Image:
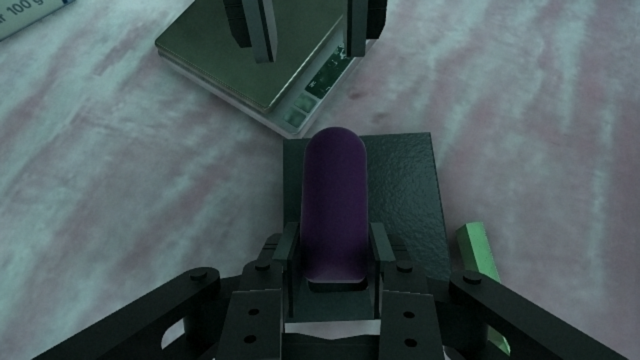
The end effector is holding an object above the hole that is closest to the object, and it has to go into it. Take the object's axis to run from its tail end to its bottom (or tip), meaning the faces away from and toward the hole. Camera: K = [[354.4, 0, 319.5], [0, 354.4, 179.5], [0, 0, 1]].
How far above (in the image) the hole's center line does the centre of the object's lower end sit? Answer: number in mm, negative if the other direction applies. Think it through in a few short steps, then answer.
Bottom at (335, 213), hole at (335, 222)
Gap along the axis ≈ 10.7 mm
Pushed straight in, it lands at (335, 219)
Its miss has a component of 3.4 px toward the top of the picture
Scale that way ≈ 1.93 px/mm
Offset = 3.4 / 1.93 = 1.8 mm
Final answer: 1.8

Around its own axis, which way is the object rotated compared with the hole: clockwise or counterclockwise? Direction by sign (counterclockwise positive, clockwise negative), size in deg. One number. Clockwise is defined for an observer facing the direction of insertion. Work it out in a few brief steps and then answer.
Across its bottom, its midline runs from (306, 213) to (364, 214)
Matched to the hole, that would run from (306, 215) to (364, 212)
So it's rolled about 3° clockwise
Final answer: -3

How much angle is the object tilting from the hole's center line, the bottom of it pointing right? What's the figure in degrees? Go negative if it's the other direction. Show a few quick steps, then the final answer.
Bottom at (335, 213)
30 mm back along its center line: (334, 194)
If it were straight, that would be at (335, 195)
The difference has a component of 0.8 px left
At about 2.49 px/mm, that's 0.8 / 2.49 = 0.3 mm
Its tail end leans asin(0.3 / 30) = 1° that way, so its bottom points right
Final answer: 1

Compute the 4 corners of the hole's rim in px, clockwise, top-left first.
(303, 163), (360, 160), (371, 290), (306, 293)

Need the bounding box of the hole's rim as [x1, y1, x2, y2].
[303, 160, 371, 293]

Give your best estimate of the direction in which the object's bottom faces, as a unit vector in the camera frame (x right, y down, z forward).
[0.05, 0.35, 0.94]

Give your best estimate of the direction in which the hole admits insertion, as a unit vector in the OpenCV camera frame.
[0.04, 0.34, 0.94]

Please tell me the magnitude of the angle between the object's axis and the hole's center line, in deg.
1°
